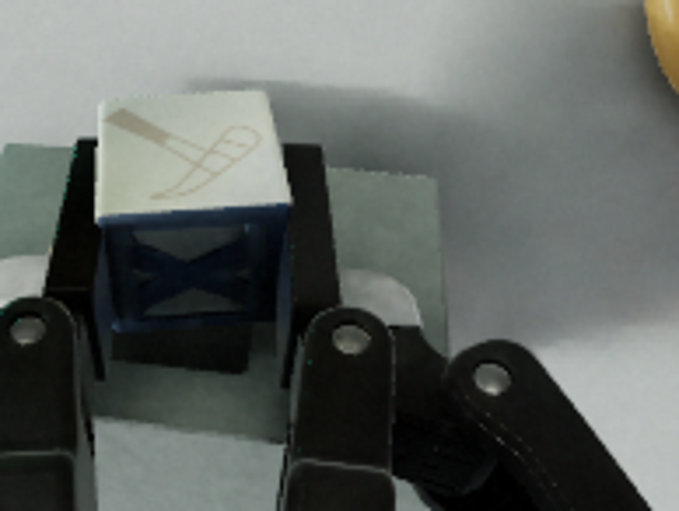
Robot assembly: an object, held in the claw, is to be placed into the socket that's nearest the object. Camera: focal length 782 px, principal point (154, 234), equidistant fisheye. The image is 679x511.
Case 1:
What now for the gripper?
Twist the object 13° clockwise, as seen from its rear end. Move the object 4 mm left and 5 mm to the near side. Then guide it straight in.

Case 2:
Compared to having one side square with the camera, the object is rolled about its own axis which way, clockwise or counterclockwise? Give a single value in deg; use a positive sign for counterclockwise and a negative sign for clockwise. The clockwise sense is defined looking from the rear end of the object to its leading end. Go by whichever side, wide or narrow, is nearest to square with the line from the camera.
3

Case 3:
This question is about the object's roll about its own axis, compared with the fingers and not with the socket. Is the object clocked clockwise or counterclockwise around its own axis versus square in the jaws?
Counterclockwise

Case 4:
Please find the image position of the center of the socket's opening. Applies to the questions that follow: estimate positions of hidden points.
(171, 294)

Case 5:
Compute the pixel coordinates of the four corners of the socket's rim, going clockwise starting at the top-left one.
(109, 225), (265, 240), (246, 376), (67, 354)

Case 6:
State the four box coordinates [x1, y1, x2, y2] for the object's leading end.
[113, 204, 282, 336]

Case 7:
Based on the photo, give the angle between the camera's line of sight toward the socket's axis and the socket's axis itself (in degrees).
40°

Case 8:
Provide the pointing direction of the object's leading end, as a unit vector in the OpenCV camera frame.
[0.05, 0.69, 0.72]

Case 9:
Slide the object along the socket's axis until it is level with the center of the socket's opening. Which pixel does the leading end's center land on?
(192, 272)

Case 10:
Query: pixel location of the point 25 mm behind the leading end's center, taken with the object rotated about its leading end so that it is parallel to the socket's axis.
(188, 164)

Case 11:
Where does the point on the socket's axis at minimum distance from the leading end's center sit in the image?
(171, 288)
